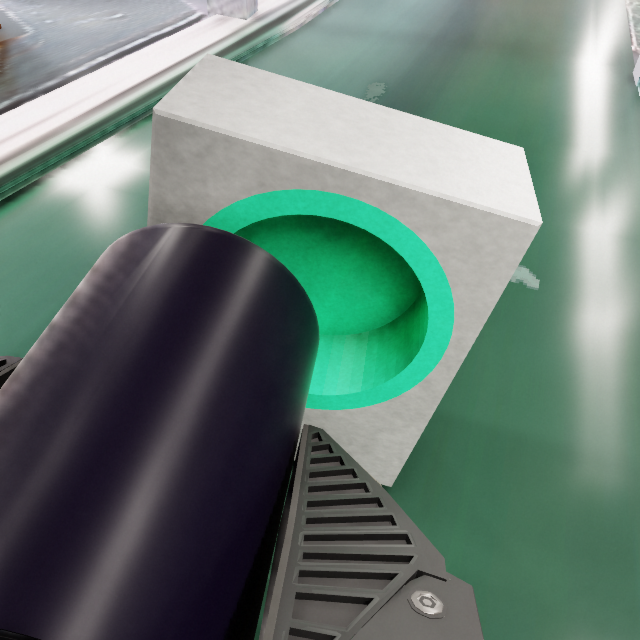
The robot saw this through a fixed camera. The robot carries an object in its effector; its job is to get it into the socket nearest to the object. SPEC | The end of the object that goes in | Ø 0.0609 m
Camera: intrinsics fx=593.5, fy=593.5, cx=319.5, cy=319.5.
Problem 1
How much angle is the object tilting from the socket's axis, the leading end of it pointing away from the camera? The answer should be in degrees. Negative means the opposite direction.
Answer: -0.6
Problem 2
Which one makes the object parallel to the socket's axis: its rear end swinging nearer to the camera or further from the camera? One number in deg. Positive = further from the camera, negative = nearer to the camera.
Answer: -0.6
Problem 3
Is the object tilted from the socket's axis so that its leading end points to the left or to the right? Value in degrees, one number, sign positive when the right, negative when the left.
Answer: -0.4
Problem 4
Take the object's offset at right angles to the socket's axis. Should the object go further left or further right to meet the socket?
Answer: right
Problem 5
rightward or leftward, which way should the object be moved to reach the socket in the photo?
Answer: rightward
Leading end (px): (205, 321)
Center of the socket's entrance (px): (311, 315)
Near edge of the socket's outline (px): (352, 224)
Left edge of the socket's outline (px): (202, 276)
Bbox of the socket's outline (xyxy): [200, 215, 427, 395]
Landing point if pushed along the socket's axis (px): (219, 292)
